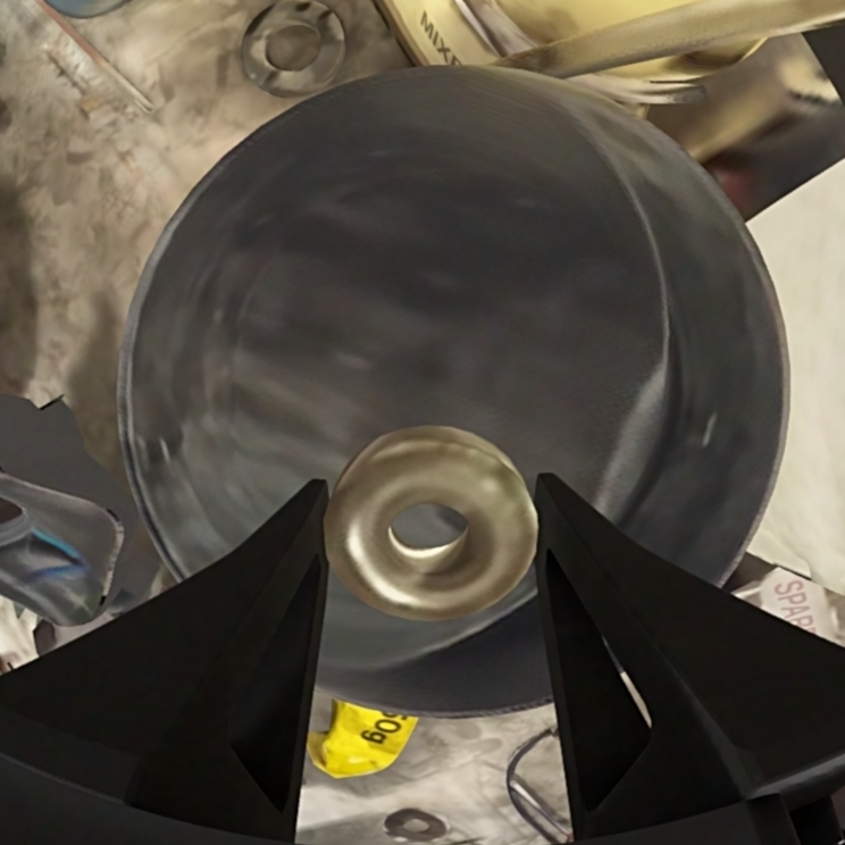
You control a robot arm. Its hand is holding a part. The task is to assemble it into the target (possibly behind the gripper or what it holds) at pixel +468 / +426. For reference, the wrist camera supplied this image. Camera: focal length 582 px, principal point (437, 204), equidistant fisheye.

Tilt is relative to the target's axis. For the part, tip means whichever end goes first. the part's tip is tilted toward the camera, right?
yes
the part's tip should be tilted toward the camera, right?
no
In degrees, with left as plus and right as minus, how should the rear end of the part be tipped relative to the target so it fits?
-2°
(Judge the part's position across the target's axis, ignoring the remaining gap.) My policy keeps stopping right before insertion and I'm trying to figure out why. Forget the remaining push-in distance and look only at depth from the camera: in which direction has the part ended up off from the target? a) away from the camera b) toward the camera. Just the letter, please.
a
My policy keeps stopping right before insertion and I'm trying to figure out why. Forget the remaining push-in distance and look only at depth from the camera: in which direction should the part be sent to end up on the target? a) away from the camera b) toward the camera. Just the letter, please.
b
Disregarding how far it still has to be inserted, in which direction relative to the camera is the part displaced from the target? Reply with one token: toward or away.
away
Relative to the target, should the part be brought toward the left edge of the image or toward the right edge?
It should be brought toward the right edge.
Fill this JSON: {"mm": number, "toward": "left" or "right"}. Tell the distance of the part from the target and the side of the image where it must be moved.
{"mm": 11.1, "toward": "right"}
